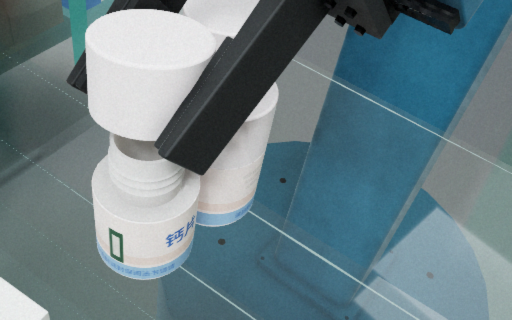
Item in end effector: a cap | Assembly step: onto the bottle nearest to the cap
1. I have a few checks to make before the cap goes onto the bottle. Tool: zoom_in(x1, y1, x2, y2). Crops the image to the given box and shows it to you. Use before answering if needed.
zoom_in(30, 0, 260, 230)
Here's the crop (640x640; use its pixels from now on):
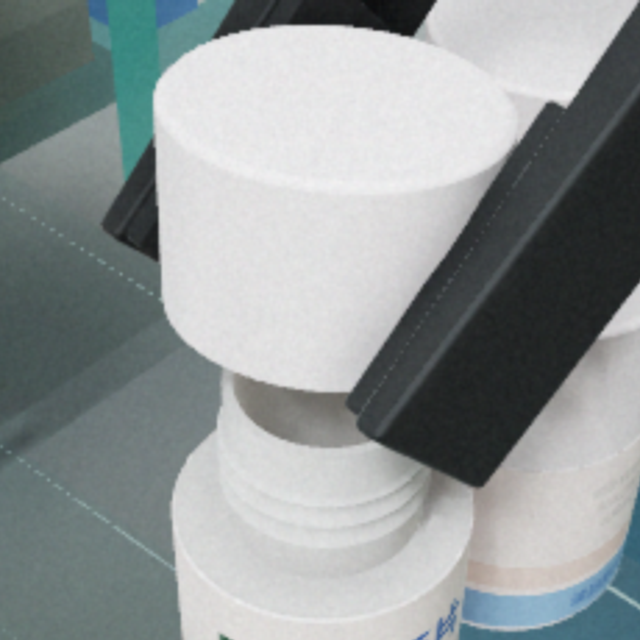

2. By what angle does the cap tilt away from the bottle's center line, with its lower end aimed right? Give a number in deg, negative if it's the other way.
-0.5

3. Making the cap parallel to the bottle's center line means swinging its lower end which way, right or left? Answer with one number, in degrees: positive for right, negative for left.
0.5
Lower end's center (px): (334, 296)
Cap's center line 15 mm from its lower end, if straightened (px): (336, 199)

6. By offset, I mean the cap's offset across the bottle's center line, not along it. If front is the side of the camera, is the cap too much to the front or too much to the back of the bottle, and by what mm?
Too much to the back, 4.9 mm.

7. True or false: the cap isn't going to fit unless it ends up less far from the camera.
True
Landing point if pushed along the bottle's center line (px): (332, 352)
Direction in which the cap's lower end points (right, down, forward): [-0.15, 0.78, 0.61]

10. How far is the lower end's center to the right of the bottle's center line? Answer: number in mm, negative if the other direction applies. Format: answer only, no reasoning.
0.4
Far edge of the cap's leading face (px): (335, 212)
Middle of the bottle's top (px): (328, 379)

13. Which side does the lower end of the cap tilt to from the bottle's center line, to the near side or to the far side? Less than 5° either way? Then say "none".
Near side
